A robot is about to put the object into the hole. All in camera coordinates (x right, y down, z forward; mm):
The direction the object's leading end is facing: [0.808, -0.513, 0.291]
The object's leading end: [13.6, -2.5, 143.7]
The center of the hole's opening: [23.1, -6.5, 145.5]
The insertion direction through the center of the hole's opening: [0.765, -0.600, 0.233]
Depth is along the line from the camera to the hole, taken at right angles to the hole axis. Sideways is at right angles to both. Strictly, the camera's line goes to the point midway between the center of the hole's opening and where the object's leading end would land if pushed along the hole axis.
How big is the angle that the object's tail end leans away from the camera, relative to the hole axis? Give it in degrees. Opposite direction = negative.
-4

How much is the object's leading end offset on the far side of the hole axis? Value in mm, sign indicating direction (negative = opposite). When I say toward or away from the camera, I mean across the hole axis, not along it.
+0.4

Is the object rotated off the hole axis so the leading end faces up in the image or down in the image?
down

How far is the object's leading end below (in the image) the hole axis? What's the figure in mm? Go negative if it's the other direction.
-2.7
